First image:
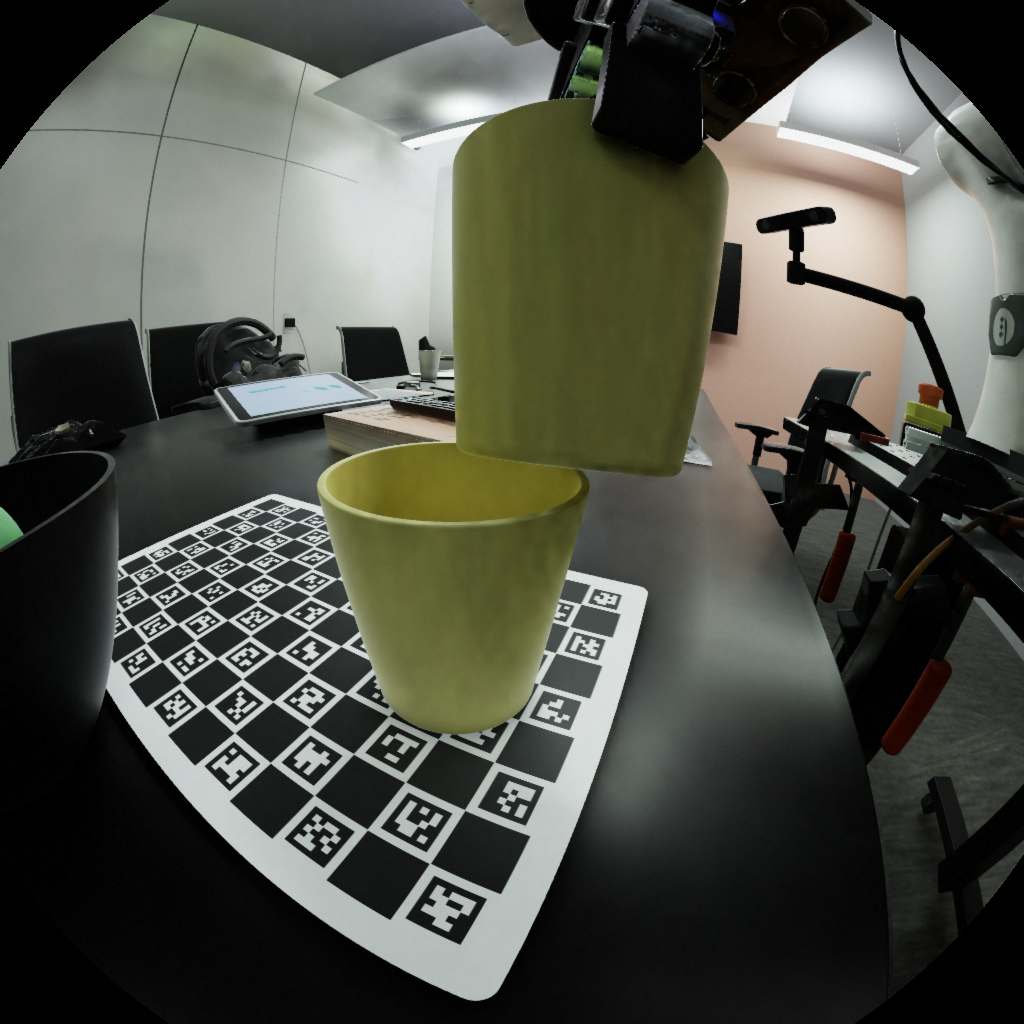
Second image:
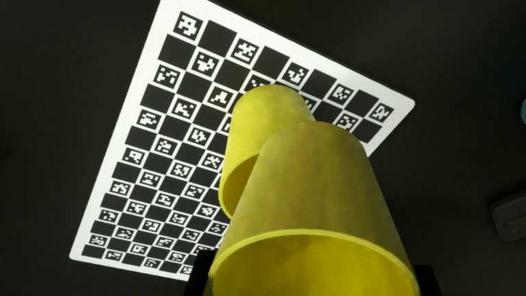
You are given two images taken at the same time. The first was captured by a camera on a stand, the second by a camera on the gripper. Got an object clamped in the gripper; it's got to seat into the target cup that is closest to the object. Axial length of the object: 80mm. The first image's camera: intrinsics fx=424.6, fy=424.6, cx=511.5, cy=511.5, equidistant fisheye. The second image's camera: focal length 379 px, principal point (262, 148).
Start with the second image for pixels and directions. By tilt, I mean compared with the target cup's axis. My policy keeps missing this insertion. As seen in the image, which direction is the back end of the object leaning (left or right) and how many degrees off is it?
Left, 11 degrees
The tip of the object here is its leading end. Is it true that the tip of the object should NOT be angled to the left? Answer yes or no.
no
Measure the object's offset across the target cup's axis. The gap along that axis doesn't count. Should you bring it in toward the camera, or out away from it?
Out away from it
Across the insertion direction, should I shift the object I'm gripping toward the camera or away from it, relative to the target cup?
I should shift it away from the camera.
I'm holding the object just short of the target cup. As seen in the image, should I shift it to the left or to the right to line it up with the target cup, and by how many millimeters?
To the left, 20 mm
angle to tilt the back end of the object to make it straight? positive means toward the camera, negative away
-6°
